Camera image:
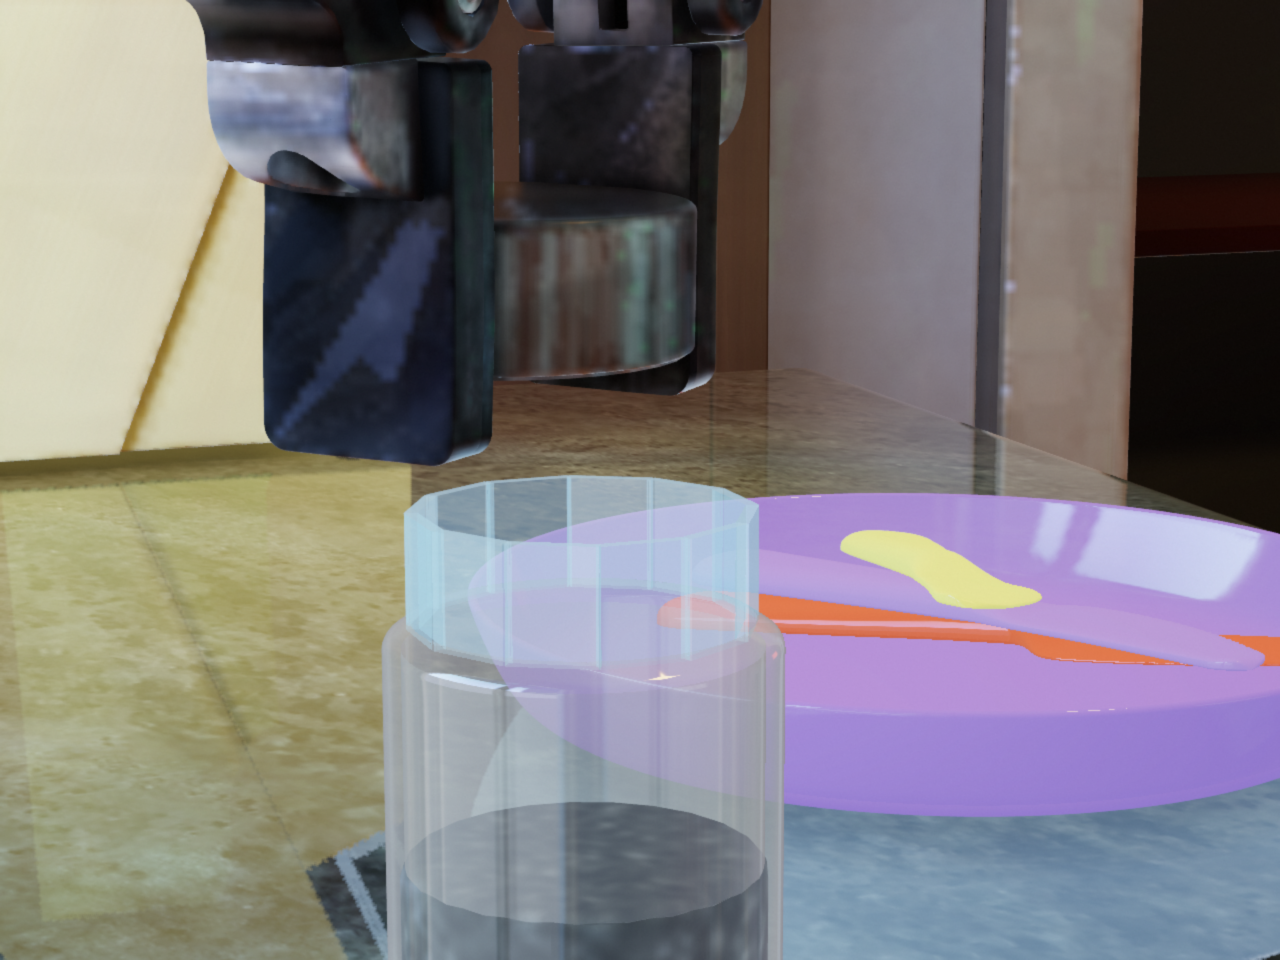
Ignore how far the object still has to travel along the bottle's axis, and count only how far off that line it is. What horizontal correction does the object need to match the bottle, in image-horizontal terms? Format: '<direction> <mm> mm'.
right 9.7 mm
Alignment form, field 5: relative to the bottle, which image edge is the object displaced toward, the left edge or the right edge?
Left edge
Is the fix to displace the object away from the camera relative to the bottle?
No
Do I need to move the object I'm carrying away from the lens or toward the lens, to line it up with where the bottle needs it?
I need to move it toward the lens.
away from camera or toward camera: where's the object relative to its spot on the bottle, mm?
away from camera, 1.5 mm
